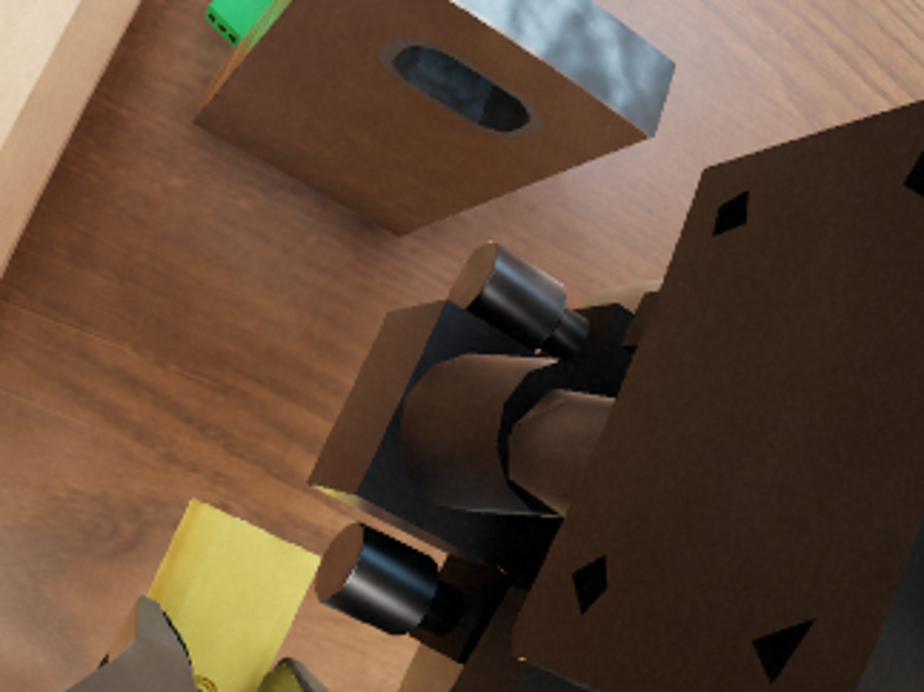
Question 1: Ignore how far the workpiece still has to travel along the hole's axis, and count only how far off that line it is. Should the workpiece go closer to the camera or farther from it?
Closer
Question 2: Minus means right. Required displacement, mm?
-2.5 mm
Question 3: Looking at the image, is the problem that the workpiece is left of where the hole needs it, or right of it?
It's left of it.
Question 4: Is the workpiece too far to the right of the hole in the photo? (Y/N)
N
